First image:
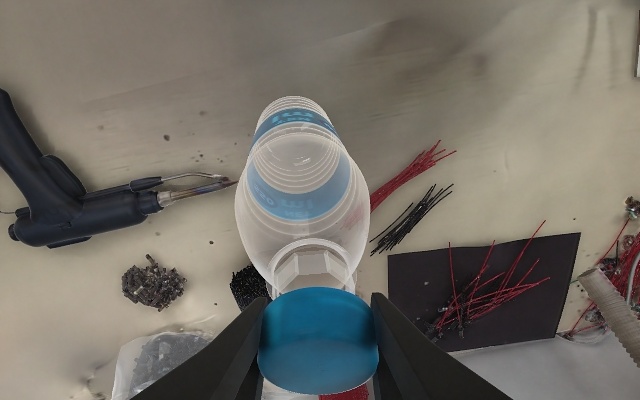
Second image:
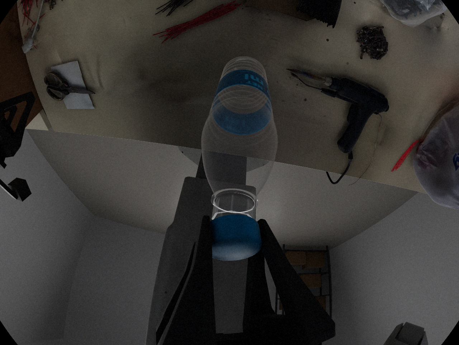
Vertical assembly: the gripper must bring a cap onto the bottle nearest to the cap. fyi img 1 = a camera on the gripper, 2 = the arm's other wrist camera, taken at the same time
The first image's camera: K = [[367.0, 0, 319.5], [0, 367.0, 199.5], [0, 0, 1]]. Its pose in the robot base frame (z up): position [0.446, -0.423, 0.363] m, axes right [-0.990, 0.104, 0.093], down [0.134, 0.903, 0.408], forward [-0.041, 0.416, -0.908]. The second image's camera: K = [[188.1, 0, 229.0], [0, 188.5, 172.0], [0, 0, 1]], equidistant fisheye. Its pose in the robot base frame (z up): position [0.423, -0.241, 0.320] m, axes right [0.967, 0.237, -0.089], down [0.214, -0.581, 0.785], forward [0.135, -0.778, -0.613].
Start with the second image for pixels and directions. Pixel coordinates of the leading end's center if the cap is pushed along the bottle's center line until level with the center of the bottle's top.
(232, 219)
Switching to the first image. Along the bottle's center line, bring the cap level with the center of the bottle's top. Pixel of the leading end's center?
(316, 306)
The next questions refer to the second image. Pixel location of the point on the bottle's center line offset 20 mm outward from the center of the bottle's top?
(230, 251)
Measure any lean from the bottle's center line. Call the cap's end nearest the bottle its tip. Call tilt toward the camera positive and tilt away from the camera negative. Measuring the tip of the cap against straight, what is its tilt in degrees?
-11°
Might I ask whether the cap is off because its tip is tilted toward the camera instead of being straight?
No
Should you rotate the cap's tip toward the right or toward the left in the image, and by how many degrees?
Toward the right, 9°
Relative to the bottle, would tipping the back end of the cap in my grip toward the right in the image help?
No
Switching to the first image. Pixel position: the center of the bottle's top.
(314, 304)
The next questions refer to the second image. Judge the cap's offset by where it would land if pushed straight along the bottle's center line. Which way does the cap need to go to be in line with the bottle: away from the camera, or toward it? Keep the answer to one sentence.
It needs to go away from the camera.
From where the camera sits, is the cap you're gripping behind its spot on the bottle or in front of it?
In front
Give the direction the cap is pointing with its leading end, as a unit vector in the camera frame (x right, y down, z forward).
[-0.07, -0.65, 0.75]
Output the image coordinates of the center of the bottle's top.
(233, 220)
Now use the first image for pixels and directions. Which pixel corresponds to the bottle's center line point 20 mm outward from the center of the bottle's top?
(320, 355)
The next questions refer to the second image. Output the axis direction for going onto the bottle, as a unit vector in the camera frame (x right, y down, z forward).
[0.09, -0.78, 0.61]
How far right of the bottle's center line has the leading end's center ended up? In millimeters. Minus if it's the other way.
0
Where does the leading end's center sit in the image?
(231, 229)
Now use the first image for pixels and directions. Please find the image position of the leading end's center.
(317, 321)
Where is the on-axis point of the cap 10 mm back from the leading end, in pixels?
(318, 353)
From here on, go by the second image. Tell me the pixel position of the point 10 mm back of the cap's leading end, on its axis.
(233, 244)
